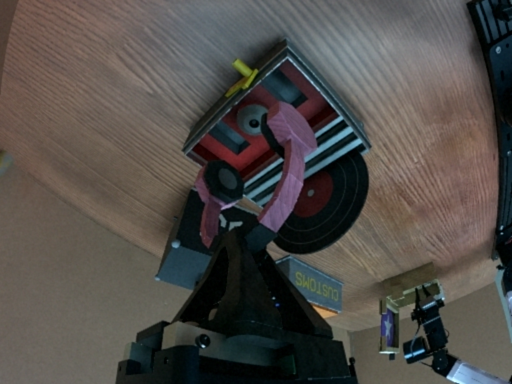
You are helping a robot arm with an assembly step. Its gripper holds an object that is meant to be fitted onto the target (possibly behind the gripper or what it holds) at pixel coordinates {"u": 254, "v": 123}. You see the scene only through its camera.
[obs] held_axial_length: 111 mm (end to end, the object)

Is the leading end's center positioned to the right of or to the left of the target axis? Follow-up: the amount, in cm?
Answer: 0.20 cm right
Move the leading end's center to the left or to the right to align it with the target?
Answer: left
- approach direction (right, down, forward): [0.07, -0.73, 0.69]
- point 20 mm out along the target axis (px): x=252, y=134
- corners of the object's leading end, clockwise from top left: x=210, y=168, x=289, y=102, x=306, y=119, x=225, y=179
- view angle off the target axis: 31°
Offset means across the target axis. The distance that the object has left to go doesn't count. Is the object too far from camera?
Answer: Yes
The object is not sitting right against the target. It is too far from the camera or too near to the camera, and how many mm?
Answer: Too far from the camera, by 4.3 mm.
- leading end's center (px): x=253, y=145
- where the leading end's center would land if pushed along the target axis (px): x=255, y=127
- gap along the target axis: 3.22 cm
